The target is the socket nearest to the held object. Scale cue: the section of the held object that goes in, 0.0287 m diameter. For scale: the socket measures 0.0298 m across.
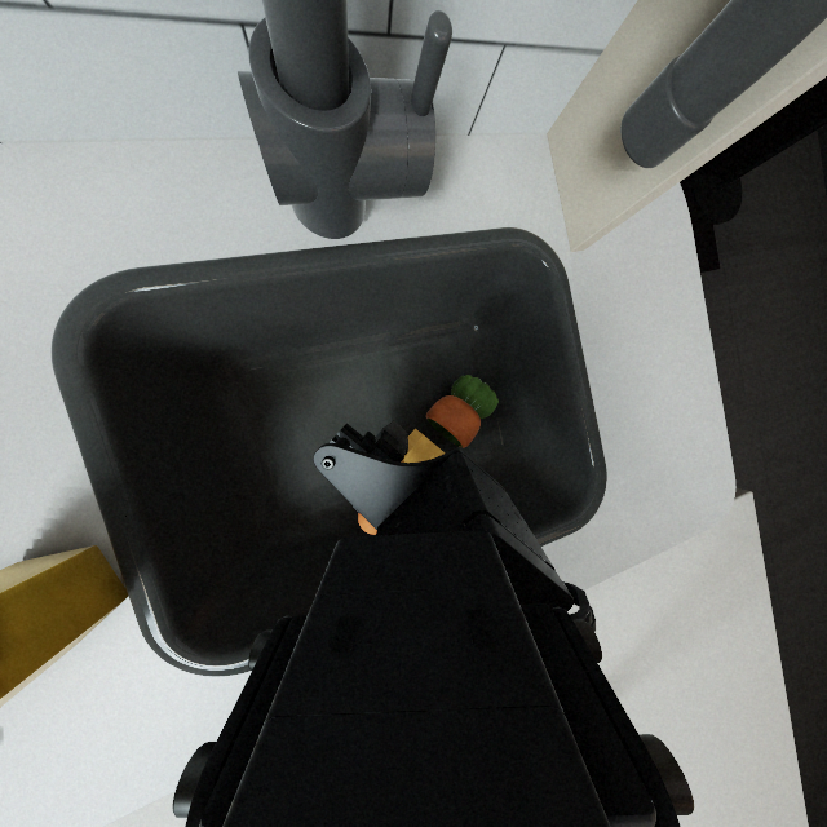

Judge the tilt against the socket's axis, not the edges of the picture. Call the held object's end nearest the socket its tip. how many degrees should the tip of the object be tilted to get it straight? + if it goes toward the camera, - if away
-6°
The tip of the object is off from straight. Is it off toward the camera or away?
toward
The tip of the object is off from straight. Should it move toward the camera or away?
away
